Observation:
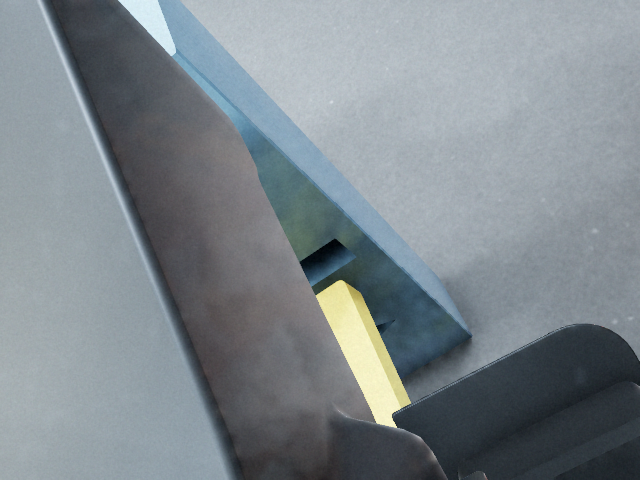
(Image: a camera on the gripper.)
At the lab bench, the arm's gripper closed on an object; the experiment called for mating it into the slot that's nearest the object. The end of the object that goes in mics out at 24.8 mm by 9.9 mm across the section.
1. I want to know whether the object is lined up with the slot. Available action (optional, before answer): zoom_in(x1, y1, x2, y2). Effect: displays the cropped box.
zoom_in(210, 170, 410, 370)
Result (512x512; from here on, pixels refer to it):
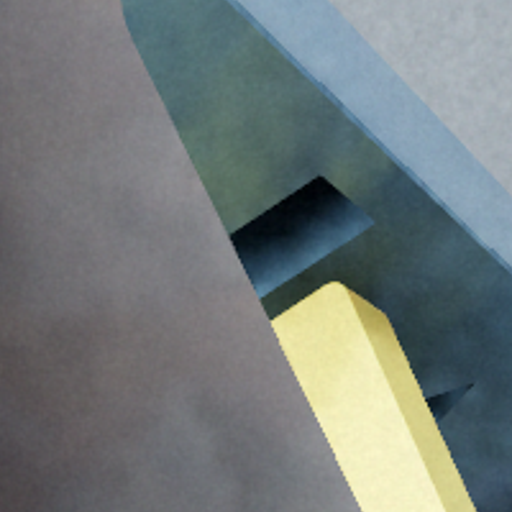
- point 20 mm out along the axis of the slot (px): (307, 435)
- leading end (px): (267, 349)
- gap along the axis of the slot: 2 mm
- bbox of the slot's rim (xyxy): [95, 174, 376, 361]
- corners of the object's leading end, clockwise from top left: (153, 395), (339, 275), (380, 304), (202, 417)
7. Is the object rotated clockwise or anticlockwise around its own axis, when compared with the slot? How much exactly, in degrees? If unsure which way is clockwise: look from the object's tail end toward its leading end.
anticlockwise, 1.7 degrees
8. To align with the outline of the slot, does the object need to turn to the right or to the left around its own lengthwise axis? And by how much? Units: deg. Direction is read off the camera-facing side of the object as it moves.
right, 1.7 degrees
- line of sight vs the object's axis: 61.7 degrees
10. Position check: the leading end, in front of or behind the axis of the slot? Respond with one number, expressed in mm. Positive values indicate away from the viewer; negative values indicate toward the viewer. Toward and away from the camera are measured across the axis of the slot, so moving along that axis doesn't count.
13
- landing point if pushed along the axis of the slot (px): (260, 331)
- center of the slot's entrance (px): (237, 272)
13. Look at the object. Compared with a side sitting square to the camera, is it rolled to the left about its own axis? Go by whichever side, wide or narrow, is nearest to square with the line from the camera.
yes
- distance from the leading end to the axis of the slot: 13 mm
